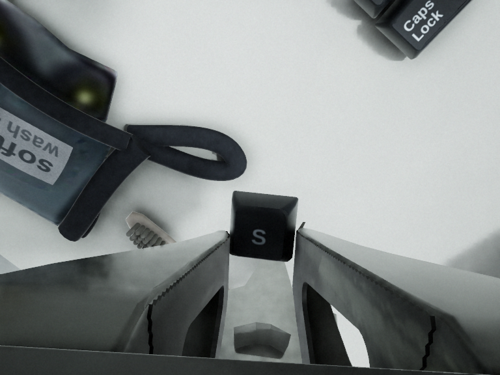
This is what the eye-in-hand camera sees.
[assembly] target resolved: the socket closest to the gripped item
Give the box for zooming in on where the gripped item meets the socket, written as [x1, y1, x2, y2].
[150, 115, 410, 375]
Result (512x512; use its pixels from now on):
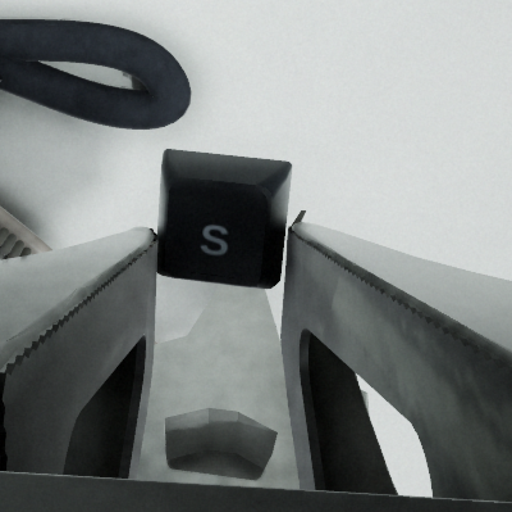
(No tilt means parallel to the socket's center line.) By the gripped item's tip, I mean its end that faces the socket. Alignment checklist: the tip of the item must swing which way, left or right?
right
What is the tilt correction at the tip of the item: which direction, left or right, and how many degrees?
Right, 4°
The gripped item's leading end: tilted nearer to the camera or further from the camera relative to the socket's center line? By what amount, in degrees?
15° nearer
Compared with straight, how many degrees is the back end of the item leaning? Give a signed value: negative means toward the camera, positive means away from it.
+15°
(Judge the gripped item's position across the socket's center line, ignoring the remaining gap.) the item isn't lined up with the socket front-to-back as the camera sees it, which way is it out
forward, toward the camera
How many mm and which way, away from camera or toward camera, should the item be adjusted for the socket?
1.9 mm away from the camera.
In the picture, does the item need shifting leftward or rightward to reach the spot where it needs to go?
It needs shifting rightward.
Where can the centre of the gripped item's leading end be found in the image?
(214, 284)
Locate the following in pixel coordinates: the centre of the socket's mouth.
(218, 440)
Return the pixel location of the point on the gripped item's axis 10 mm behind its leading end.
(220, 216)
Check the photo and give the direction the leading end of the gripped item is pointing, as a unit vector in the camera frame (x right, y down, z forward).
[-0.07, 0.97, 0.23]
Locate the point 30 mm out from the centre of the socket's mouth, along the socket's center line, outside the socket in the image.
(220, 299)
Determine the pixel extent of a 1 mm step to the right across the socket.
6.0
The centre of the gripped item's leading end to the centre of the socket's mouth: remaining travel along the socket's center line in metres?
0.0345 m
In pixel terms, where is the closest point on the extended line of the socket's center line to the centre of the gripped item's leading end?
(220, 275)
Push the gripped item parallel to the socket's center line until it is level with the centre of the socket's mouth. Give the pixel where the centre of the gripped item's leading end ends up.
(213, 450)
